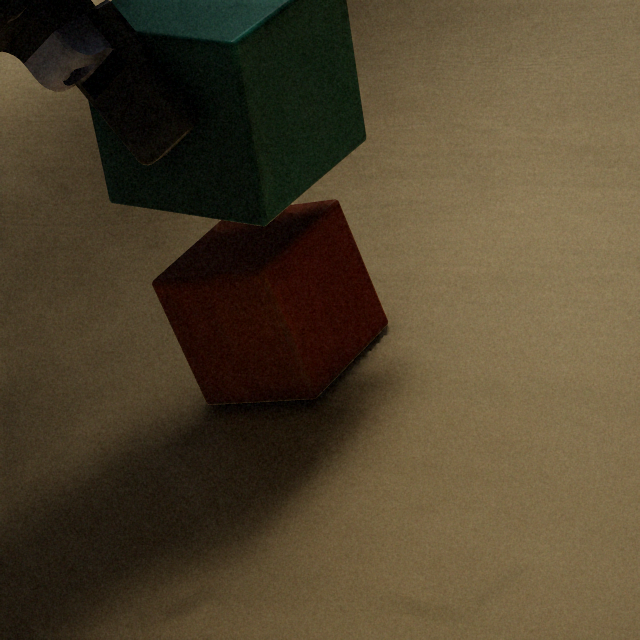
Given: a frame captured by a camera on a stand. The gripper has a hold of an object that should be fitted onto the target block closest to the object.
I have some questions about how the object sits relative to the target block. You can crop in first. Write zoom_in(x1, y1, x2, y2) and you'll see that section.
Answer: zoom_in(110, 0, 500, 390)
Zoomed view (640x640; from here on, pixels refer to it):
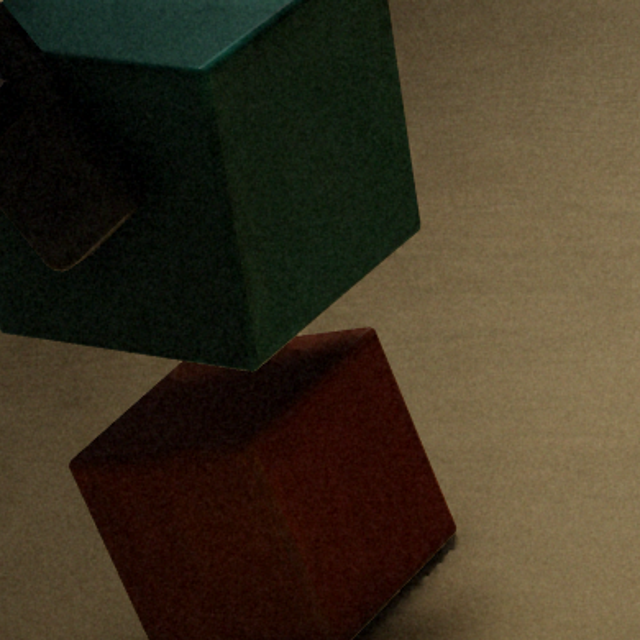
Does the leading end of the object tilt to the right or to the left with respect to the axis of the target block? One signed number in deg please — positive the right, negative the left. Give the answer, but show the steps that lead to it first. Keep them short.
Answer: Leading end at (212, 282)
30 mm back along its center line: (180, 110)
If it were straight, that would be at (139, 114)
The difference has a component of 38.5 px to the right
At about 6.43 px/mm, that's 38.5 / 6.43 = 6.0 mm
Its tail end leans asin(6.0 / 30) = 12° that way, so its leading end points to the left
=> -12
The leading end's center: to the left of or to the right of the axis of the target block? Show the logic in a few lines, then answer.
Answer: Leading end at (212, 282), target block at (219, 393)
Gap along the axis ≈ 18.8 mm
Pushed straight on, it lands at (257, 385)
Its miss has a component of 37.4 px to the right
Scale that way ≈ 6.21 px/mm
Offset = 37.4 / 6.21 = 6.0 mm
=> right
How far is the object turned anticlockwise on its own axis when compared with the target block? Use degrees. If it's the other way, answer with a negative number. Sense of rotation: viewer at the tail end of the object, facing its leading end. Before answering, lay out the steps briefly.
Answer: Across its leading end, its midline runs from (88, 265) to (342, 301)
Matched to the target block, that would run from (88, 264) to (342, 301)
So it's rolled about 0°
=> 0
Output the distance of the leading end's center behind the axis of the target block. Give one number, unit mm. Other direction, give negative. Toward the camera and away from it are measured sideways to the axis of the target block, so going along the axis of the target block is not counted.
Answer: -4.0
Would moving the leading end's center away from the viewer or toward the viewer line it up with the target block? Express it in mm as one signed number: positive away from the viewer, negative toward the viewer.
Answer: 4.0
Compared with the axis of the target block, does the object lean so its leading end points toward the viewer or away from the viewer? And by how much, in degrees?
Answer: 9° away
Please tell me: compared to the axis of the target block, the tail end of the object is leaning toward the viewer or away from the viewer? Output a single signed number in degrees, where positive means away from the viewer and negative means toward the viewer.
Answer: -9
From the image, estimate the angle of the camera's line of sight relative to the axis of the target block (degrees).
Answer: 71
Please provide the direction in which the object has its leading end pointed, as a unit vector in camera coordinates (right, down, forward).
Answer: [0.15, 0.86, 0.49]
